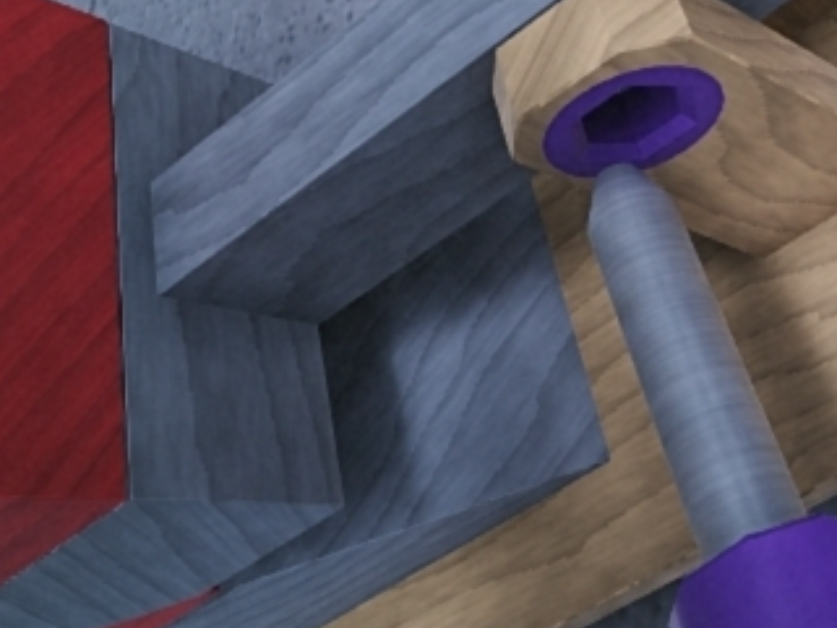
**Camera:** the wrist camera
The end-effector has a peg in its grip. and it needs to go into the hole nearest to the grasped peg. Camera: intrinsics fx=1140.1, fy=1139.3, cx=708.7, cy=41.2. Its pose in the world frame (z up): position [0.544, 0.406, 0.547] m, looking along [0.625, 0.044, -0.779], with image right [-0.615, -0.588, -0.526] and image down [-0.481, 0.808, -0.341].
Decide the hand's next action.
Swing the peg's back end 2.1° left and 8.8° to the far side, pivoting on its leading end. Move the peg 3.3 mm right and 2.2 mm to the near side. Then push it straight in.
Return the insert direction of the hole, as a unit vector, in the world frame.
[0.91, -0.40, 0.00]
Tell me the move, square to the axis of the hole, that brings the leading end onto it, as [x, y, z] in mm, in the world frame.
[-1.6, -3.6, 0.4]
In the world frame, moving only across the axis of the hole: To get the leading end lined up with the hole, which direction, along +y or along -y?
-y
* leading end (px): (615,176)
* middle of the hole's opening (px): (635,122)
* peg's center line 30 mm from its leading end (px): (734,483)
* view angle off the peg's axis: 52.4°
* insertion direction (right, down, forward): [-0.33, -0.77, 0.55]
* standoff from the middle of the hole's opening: 3.4 mm
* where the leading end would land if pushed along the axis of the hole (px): (605,145)
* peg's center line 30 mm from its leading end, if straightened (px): (727,507)
